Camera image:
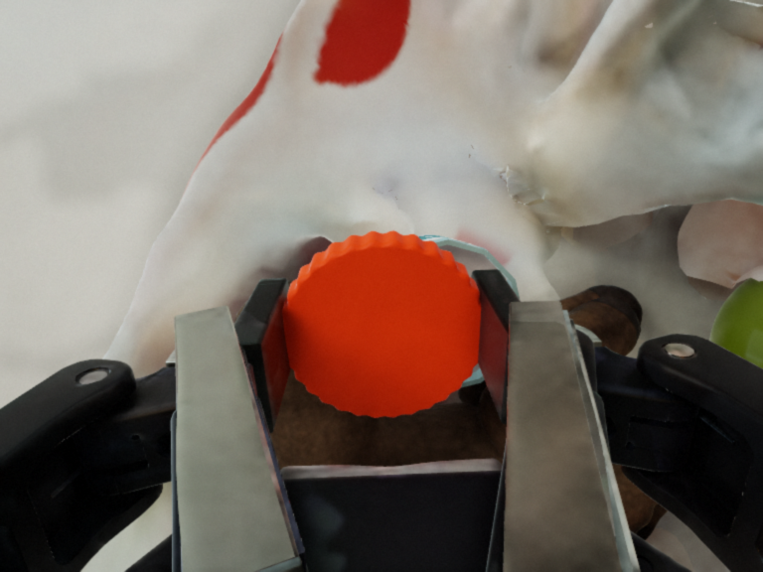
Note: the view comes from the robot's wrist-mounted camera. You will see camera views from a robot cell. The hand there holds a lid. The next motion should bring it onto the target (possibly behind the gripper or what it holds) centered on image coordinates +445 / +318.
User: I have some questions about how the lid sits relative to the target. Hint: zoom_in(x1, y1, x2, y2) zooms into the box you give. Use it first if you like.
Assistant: zoom_in(150, 80, 610, 540)
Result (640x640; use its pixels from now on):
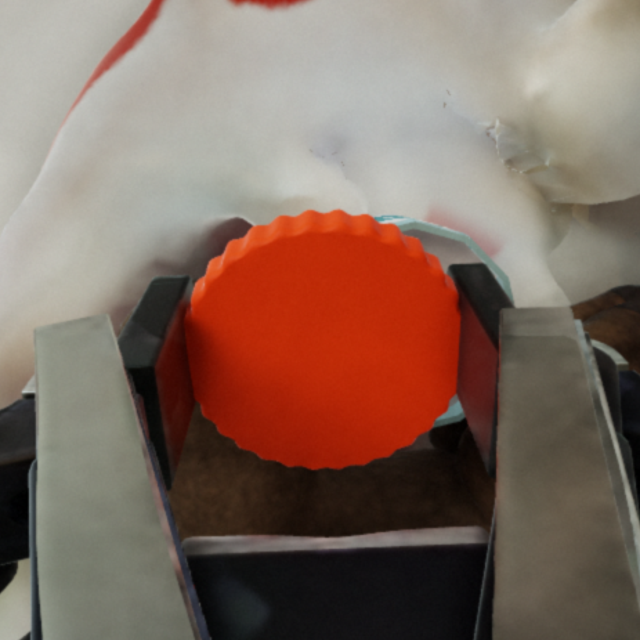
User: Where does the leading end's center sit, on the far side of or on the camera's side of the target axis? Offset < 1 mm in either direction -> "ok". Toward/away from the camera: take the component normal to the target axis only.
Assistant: Camera's side
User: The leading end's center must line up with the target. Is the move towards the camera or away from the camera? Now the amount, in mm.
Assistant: Away, 8.3 mm
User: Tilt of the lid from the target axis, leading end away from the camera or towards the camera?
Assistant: Towards
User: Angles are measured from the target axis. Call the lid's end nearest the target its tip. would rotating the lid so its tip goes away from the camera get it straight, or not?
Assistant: yes
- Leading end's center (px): (324, 337)
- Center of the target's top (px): (410, 331)
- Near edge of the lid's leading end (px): (280, 213)
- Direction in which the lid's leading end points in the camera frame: [-0.02, -0.45, 0.89]
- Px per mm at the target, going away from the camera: 4.6
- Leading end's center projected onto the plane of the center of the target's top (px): (323, 316)
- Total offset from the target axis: 18.7 mm
